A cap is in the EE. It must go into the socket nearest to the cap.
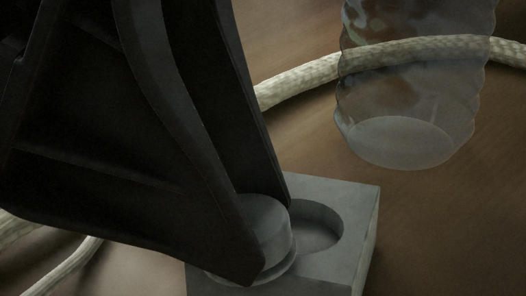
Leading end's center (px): (248, 253)
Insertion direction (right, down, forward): [0.01, 0.85, 0.53]
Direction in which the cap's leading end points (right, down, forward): [0.14, 0.81, 0.56]
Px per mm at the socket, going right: 3.0
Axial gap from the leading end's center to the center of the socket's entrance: 2.6 mm
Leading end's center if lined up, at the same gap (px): (297, 219)
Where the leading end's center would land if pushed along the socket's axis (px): (248, 260)

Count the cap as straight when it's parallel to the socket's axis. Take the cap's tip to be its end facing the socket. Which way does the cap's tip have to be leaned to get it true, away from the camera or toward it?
Toward

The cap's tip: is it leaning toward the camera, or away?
away

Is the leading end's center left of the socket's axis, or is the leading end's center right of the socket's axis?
Left

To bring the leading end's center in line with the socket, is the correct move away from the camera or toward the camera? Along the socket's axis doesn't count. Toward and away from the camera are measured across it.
Away
